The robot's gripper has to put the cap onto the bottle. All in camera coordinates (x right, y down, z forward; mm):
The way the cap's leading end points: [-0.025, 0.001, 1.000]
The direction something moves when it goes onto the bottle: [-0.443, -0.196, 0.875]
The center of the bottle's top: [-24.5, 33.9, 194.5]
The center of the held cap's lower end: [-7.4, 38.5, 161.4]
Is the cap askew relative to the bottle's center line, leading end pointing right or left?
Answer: Right

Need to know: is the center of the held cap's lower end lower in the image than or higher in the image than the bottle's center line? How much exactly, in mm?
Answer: Higher, 2.8 mm

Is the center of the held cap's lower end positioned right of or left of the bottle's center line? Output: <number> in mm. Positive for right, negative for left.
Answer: 0.5

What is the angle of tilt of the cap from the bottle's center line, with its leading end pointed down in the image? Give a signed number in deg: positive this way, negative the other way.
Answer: 12.7
